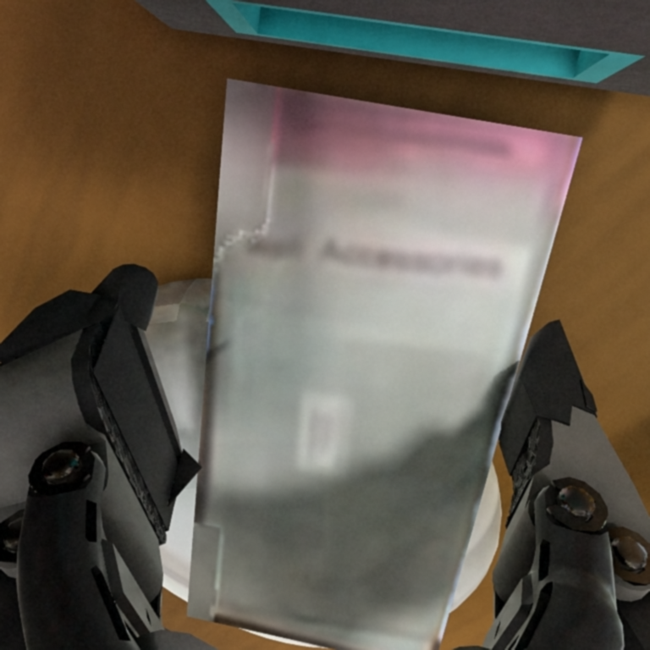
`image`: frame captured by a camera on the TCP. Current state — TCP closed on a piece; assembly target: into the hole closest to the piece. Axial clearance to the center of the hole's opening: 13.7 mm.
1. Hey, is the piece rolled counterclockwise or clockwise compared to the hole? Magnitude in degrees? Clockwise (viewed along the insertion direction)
Clockwise, 1.4 deg
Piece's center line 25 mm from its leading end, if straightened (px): (378, 229)
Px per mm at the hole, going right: 4.8
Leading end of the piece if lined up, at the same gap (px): (400, 112)

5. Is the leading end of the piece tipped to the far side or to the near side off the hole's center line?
Near side
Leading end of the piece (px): (399, 112)
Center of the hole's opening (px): (413, 42)
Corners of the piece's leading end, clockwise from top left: (227, 78), (582, 137), (551, 143), (250, 92)

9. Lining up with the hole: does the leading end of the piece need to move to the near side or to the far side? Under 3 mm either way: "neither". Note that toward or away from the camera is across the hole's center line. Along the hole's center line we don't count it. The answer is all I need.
neither
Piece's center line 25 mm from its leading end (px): (377, 228)
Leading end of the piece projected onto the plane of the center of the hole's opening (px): (412, 43)
